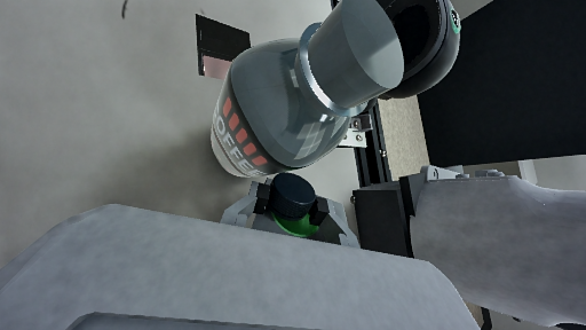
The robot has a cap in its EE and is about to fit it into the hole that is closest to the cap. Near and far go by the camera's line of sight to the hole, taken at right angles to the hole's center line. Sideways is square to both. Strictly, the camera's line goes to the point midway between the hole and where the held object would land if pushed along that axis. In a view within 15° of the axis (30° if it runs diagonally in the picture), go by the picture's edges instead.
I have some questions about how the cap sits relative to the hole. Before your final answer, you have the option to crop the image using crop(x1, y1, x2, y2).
crop(200, 140, 320, 260)
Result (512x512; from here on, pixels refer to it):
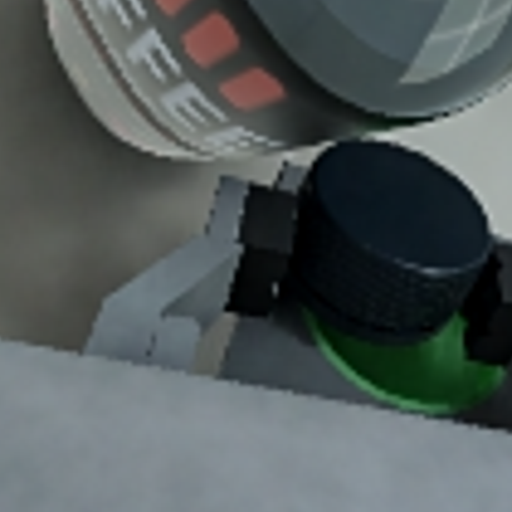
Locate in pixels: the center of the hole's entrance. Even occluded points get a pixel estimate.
(408, 307)
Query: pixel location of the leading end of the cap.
(368, 267)
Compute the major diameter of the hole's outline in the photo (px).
214 px
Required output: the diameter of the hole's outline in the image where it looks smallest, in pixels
151 px
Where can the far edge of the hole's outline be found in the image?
(439, 247)
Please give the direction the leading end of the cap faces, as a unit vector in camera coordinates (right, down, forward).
[-0.39, 0.79, 0.47]
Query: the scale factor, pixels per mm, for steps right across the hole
4.9
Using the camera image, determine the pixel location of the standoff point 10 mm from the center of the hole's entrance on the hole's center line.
(427, 275)
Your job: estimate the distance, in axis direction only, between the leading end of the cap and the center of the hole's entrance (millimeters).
4.3 mm
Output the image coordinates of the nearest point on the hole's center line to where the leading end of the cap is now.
(416, 294)
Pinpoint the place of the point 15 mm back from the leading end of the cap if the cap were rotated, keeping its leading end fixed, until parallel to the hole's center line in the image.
(395, 216)
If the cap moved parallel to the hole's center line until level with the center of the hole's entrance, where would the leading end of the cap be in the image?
(361, 280)
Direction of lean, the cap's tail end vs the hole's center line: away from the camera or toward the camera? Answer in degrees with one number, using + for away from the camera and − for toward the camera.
4
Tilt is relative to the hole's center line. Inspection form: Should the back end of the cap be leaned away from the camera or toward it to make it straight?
The back end should be leaned 4° toward the camera.
